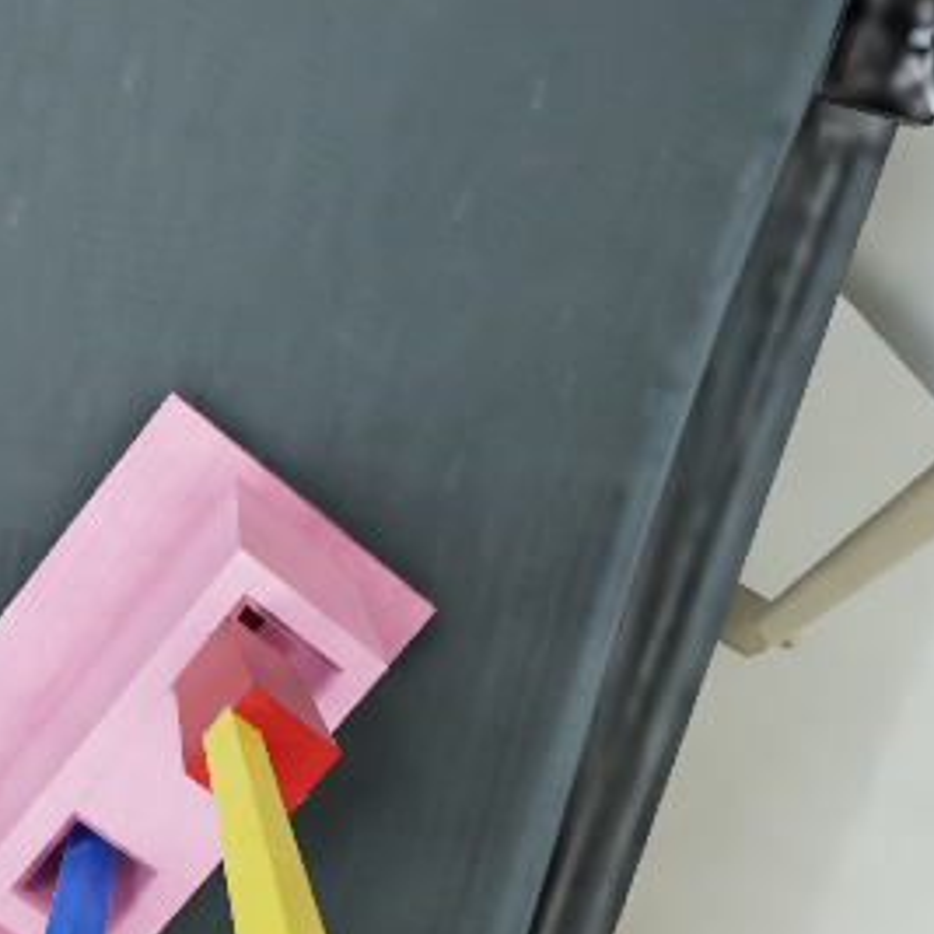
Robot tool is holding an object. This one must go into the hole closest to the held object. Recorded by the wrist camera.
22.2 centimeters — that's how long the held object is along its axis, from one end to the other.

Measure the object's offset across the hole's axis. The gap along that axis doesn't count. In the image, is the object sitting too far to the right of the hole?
No
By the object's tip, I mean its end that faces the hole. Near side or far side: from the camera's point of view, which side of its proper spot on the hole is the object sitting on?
Near side
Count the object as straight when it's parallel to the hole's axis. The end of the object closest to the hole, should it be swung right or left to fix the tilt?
It should be swung right.
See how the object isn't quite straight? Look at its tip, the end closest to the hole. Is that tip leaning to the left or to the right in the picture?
Left
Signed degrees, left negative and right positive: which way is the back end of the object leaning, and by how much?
+3°
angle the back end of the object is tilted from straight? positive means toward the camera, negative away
+4°
